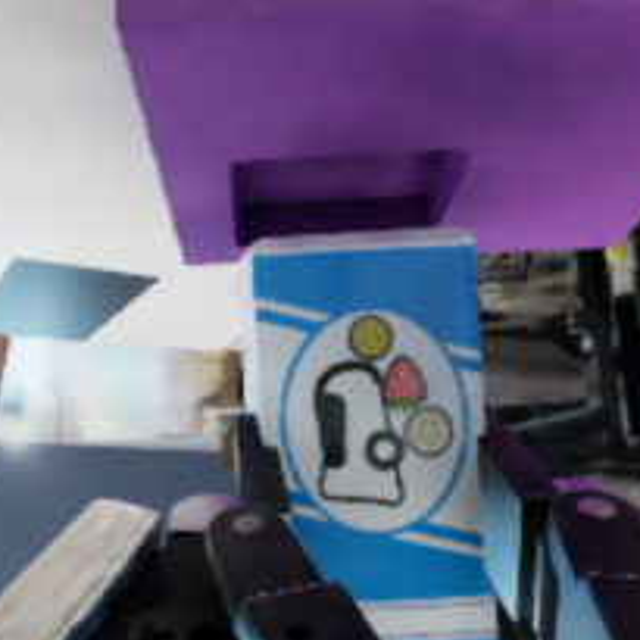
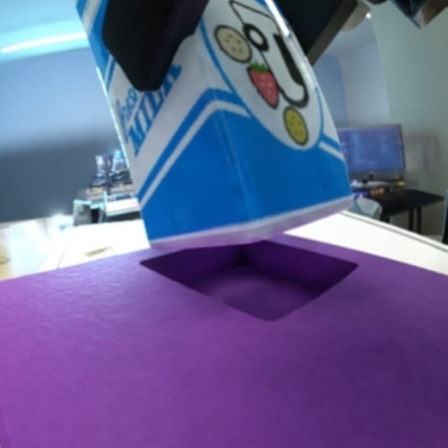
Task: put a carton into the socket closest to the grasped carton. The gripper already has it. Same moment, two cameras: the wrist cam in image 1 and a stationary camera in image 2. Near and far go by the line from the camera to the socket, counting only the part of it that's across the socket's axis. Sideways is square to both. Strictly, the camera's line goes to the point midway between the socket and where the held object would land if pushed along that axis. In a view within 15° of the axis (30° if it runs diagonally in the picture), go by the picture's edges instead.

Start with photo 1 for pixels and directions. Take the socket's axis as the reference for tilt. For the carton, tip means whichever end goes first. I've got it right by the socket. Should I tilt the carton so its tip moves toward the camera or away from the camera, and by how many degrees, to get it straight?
Tip away from the camera, 15°

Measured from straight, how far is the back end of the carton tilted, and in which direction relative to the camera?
15°, away from the camera

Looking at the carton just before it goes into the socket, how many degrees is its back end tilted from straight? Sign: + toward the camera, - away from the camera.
-15°
